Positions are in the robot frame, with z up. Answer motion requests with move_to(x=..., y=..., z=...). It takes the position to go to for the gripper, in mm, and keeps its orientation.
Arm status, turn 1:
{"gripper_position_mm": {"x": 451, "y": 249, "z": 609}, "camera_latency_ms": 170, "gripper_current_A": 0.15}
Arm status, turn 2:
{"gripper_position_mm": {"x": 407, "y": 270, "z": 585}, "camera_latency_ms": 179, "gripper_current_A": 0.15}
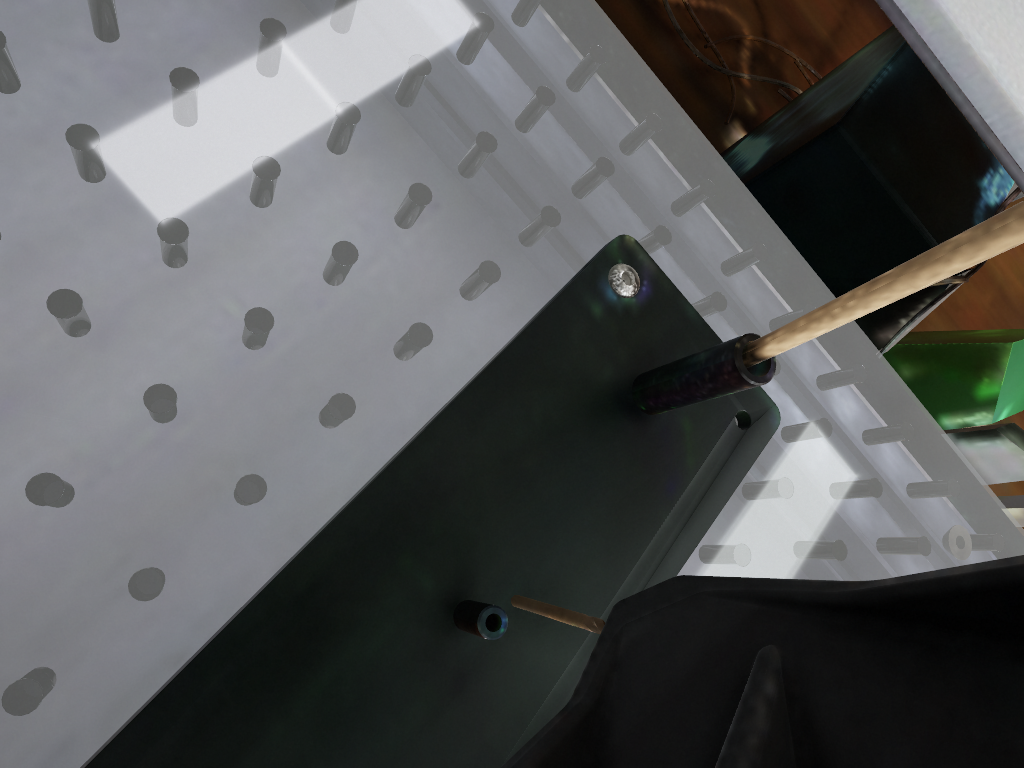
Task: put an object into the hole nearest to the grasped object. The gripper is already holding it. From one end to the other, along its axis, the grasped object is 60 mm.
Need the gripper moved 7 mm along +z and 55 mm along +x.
move_to(x=462, y=270, z=592)
